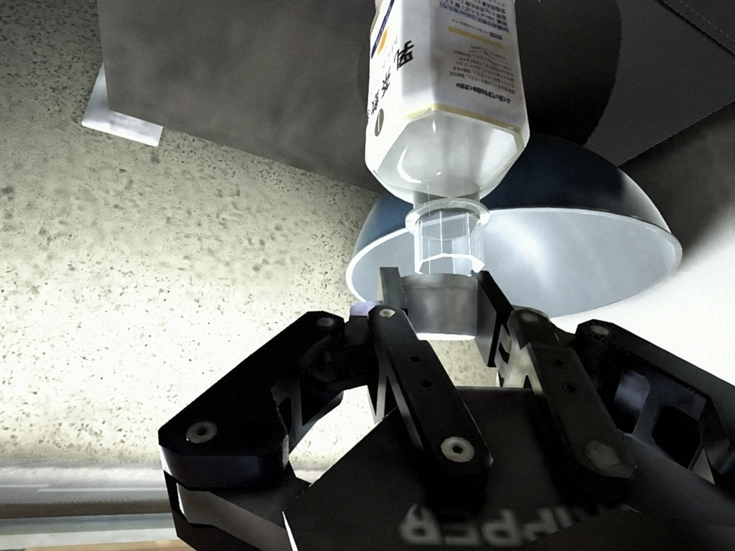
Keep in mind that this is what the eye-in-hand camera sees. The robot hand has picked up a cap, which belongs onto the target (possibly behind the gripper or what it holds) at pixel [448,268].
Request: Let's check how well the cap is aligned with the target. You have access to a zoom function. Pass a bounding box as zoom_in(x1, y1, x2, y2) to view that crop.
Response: zoom_in(350, 200, 530, 380)
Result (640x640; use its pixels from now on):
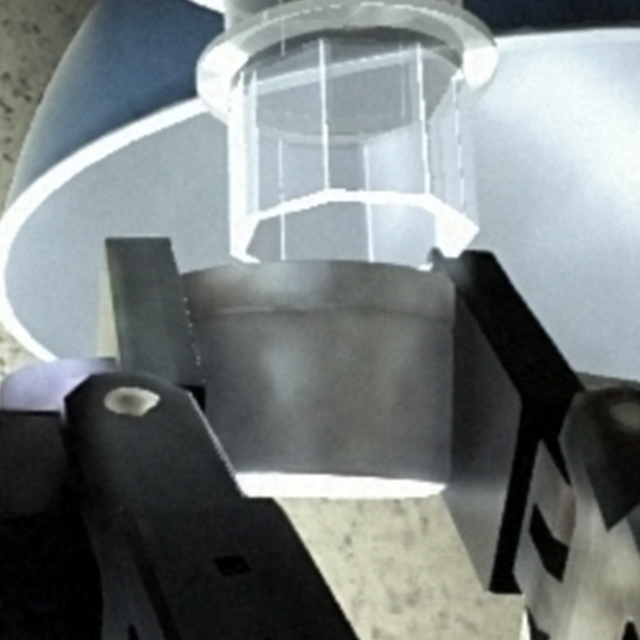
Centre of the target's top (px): (350, 242)
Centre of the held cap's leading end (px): (305, 287)
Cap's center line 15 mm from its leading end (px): (305, 425)
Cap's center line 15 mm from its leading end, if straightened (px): (309, 420)
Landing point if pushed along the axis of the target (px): (304, 253)
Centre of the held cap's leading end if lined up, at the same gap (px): (352, 277)
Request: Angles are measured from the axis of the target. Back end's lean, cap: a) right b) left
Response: b
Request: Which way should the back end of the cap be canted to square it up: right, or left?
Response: It should be canted right.
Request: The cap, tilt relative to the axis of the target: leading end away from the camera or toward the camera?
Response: Toward
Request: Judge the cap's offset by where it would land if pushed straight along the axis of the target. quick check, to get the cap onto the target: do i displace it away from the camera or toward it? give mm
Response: toward the camera, 2.7 mm
